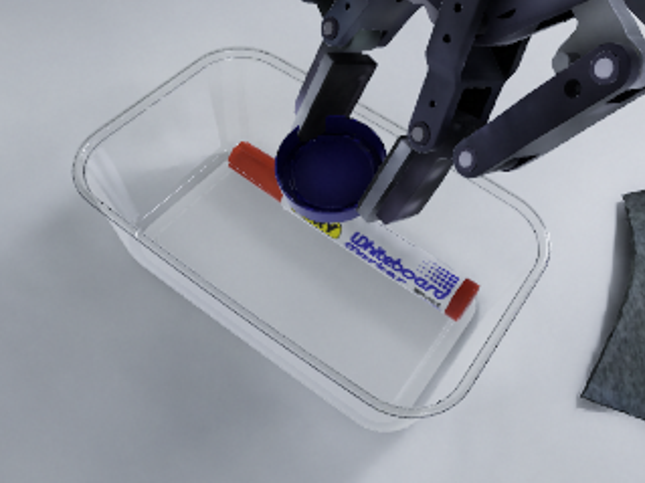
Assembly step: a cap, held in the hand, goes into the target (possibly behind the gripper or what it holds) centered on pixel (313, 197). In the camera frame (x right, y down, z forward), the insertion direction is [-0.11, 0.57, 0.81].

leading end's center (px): [333, 175]
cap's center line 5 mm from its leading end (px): [332, 168]
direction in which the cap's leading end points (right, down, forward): [0.02, 0.42, 0.91]
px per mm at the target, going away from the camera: 2.0
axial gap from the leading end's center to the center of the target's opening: 1.35 cm
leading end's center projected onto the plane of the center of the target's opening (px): [331, 197]
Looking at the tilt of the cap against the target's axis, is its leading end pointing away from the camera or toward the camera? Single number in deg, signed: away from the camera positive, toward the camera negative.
10
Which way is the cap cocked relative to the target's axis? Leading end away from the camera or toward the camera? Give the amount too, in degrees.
10 degrees away
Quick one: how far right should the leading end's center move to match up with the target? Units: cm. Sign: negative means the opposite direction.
-0.67
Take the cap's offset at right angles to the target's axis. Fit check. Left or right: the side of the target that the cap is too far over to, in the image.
Right
